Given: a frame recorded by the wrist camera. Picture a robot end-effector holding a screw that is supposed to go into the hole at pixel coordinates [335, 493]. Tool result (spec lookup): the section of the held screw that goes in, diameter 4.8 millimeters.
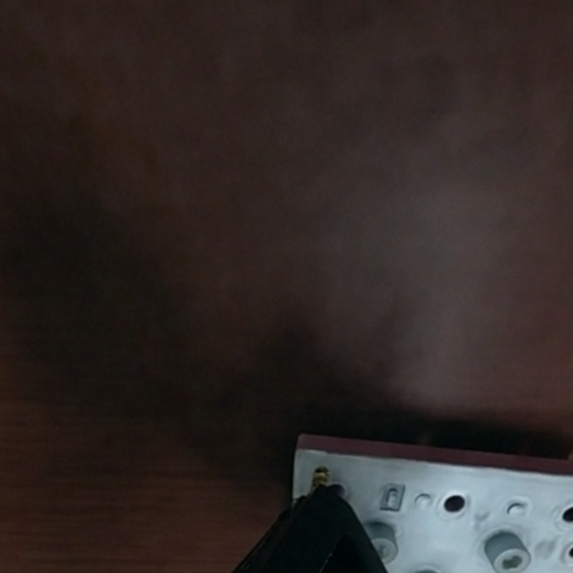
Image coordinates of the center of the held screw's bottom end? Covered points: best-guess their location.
x=321, y=470

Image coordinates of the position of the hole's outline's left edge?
x=325, y=492

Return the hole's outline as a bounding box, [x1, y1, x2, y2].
[325, 484, 345, 501]

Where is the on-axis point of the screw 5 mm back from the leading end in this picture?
x=320, y=480

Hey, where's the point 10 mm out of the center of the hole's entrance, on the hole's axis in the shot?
x=335, y=511

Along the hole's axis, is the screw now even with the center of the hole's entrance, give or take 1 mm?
yes

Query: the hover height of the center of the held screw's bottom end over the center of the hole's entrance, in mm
0.8

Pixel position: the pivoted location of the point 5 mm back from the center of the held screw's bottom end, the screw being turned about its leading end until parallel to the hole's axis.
x=321, y=479

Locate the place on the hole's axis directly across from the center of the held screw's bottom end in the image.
x=335, y=494

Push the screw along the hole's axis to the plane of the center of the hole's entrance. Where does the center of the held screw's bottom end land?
x=321, y=469

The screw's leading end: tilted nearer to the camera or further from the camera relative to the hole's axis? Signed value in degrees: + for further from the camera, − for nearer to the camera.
-5

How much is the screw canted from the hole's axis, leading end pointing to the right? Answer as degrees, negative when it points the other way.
3

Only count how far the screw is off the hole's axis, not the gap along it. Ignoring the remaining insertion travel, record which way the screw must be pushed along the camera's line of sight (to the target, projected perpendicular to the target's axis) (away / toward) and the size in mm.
Away, 8.5 mm

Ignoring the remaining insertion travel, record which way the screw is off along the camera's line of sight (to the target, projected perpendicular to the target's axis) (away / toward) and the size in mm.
Toward, 8.5 mm

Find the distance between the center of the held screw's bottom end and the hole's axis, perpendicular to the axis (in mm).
9.6
